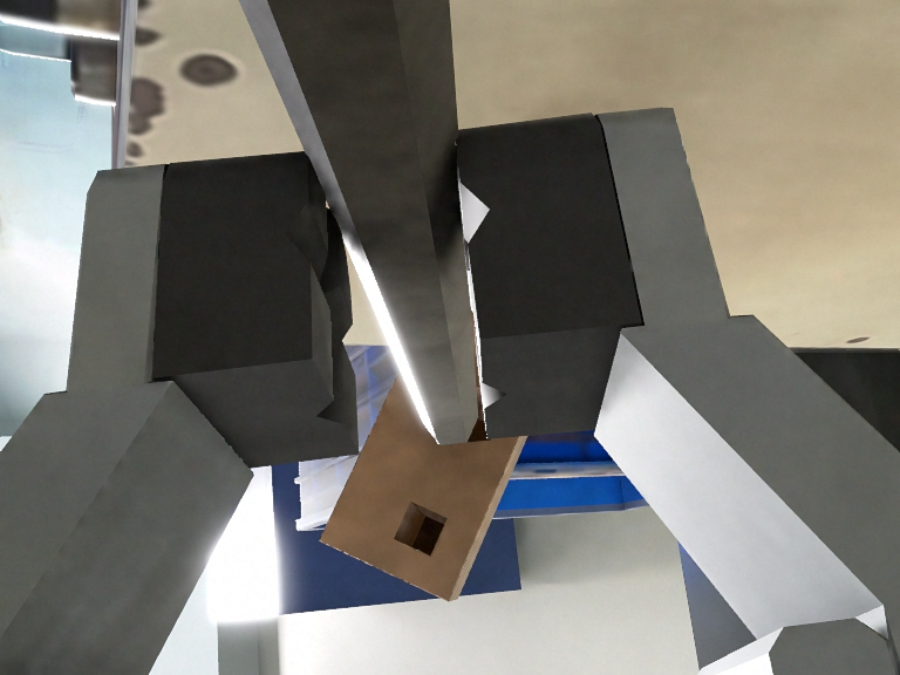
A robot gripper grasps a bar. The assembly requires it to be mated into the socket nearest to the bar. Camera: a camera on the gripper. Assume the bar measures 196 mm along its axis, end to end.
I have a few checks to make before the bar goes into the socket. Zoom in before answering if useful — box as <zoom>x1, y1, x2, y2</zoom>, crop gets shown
<zoom>360, 330, 560, 530</zoom>
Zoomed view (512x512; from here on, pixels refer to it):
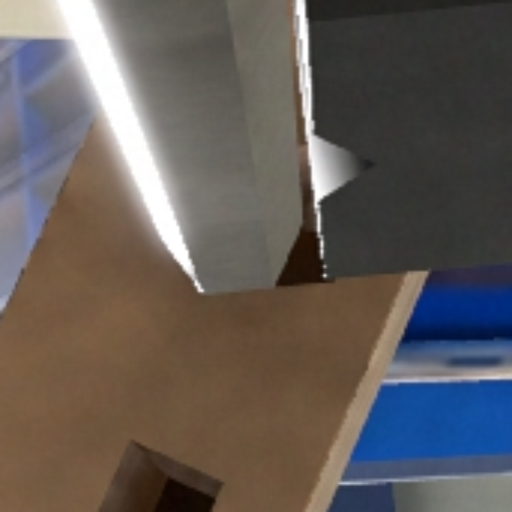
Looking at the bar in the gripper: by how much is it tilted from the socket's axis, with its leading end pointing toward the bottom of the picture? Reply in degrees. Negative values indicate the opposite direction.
-0.8
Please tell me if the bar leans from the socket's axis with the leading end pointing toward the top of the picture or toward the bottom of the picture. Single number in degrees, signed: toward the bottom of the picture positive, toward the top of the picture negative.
-0.8
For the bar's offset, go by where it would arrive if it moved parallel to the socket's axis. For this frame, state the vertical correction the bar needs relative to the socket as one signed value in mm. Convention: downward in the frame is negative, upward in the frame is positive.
+4 mm
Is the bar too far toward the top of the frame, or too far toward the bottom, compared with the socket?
Too far toward the bottom
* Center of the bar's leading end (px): (232, 229)
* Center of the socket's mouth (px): (285, 216)
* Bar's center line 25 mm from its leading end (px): (215, 161)
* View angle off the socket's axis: 10.8 degrees
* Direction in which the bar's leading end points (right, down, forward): [0.04, 0.26, 0.97]
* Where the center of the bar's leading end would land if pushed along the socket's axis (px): (241, 262)
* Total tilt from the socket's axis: 1.0 degrees
